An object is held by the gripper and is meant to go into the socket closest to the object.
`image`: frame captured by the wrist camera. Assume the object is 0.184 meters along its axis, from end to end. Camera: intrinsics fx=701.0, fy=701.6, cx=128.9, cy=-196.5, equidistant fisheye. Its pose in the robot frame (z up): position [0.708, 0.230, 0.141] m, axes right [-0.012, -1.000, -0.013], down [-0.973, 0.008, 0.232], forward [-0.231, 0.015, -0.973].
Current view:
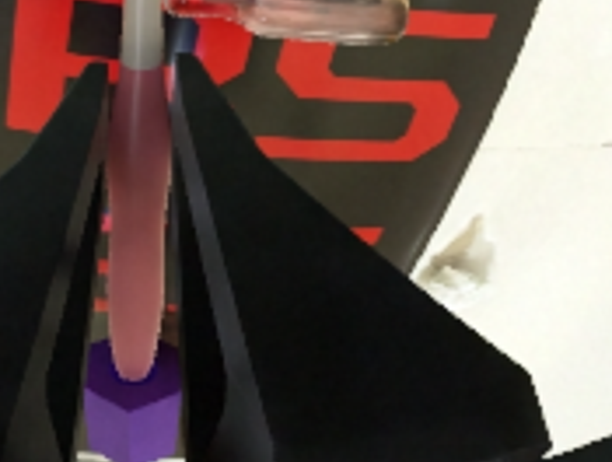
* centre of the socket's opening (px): (133, 368)
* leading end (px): (132, 376)
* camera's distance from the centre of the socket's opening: 19.9 cm
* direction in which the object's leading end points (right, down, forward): [-0.01, 0.95, 0.31]
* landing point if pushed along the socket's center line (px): (132, 379)
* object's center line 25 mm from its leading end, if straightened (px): (132, 327)
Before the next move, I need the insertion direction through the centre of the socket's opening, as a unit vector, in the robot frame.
[-1.00, 0.00, 0.00]
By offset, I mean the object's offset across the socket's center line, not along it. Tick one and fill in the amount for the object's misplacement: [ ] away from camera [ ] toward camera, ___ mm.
Toward camera, 4 mm
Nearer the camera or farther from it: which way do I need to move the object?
Farther from it.
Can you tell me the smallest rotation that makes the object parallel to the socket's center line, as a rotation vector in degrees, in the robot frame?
[0, 5, 1]
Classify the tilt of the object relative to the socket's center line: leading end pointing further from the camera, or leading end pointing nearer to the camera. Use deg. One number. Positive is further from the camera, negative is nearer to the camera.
+5
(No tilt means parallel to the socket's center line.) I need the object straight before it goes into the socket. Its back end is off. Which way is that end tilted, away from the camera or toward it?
Toward the camera.
